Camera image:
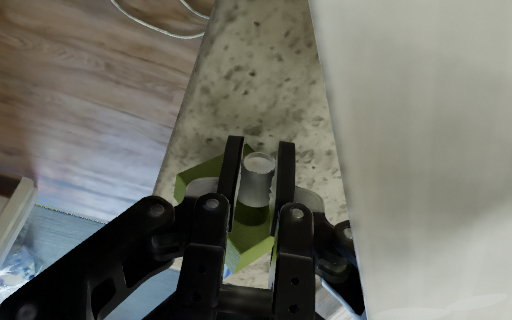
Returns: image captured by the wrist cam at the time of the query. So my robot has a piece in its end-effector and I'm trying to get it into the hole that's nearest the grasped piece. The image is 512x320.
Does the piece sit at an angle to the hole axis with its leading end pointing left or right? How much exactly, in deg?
right, 9.8°
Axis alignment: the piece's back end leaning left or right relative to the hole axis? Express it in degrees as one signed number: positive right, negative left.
-9.8
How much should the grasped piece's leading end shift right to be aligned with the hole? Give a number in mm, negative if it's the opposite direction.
0
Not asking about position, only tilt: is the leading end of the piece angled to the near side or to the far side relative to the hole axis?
near side
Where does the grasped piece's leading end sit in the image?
[254, 194]
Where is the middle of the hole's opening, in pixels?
[249, 207]
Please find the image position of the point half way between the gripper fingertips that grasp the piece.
[259, 154]
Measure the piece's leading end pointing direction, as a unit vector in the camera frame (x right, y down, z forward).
[-0.10, 0.78, 0.61]
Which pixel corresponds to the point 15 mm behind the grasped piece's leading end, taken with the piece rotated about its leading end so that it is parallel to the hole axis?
[262, 172]
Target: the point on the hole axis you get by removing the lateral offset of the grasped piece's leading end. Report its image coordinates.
[254, 195]
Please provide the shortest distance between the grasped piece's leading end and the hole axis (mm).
1 mm
